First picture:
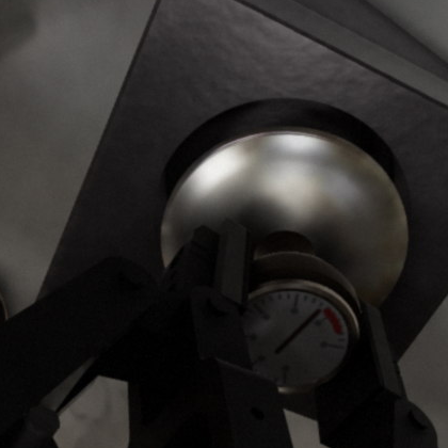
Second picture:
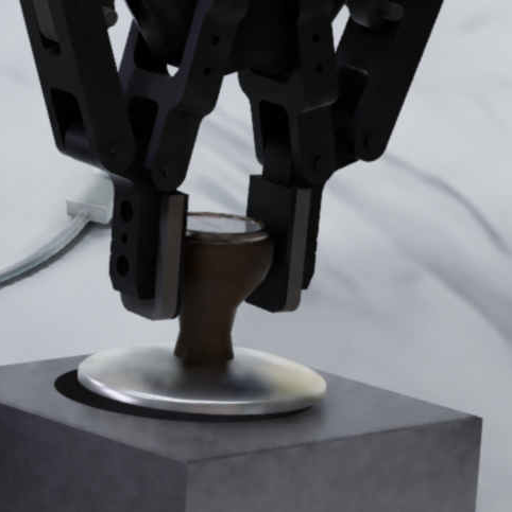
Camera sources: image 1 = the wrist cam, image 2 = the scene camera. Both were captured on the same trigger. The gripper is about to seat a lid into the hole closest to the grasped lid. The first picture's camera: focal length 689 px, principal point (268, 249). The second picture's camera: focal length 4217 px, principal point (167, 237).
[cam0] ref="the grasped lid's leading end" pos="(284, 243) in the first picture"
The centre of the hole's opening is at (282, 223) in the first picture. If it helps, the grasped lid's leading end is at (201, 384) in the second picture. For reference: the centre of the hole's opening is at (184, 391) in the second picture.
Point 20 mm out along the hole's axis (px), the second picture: (189, 324)
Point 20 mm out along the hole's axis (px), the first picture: (284, 257)
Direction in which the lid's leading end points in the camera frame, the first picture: [0.00, -0.49, 0.87]
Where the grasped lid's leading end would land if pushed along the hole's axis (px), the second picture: (201, 393)
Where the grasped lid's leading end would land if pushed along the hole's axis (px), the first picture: (283, 238)
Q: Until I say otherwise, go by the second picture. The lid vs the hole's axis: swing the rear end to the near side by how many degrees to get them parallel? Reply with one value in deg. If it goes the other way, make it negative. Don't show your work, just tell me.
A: -1
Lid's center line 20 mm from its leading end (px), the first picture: (285, 278)
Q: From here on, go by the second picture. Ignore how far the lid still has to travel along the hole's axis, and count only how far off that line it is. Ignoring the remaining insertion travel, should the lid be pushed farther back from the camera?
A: Yes.
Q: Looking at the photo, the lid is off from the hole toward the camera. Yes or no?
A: Yes
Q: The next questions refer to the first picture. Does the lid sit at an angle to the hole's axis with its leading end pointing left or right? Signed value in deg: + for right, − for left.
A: 0
